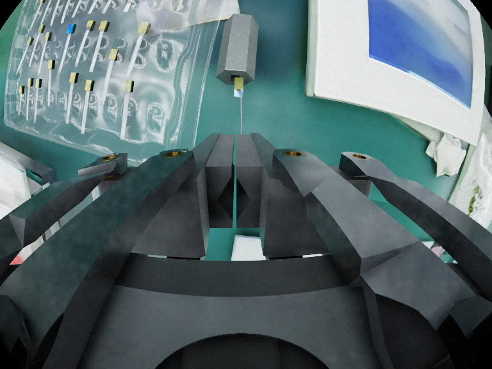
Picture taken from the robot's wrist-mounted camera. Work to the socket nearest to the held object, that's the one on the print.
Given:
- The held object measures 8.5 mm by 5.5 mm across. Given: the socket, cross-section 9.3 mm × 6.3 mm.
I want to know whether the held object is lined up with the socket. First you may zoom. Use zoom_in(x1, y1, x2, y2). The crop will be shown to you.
zoom_in(210, 40, 310, 140)
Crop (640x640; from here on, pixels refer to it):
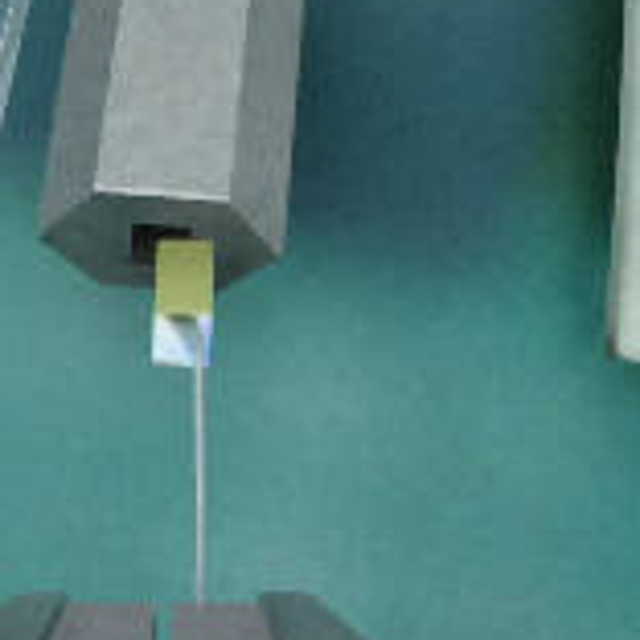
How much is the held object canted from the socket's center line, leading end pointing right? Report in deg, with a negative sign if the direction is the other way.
-3
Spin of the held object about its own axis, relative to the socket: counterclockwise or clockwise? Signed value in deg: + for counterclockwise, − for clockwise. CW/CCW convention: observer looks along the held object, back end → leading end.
1
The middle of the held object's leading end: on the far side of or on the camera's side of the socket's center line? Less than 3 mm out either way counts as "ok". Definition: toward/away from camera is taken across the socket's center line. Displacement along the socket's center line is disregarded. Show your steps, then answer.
Leading end at (184, 265), socket at (158, 246)
Gap along the axis ≈ 1.3 mm
Pushed straight in, it lands at (185, 254)
Its miss has a component of 6.2 px away from the camera
Scale that way ≈ 4.28 px/mm
Offset = 6.2 / 4.28 = 1.4 mm
Answer: ok
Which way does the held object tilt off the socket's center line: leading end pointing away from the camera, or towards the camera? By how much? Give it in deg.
20° away
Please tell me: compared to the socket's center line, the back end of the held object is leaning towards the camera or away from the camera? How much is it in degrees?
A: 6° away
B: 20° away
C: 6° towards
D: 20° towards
D
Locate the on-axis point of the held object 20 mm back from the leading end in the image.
(180, 407)
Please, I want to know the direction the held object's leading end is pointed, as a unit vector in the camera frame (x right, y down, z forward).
[0.00, -0.96, 0.30]
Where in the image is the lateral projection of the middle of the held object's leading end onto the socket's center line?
(157, 256)
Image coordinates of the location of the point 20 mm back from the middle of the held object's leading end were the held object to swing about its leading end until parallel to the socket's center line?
(166, 440)
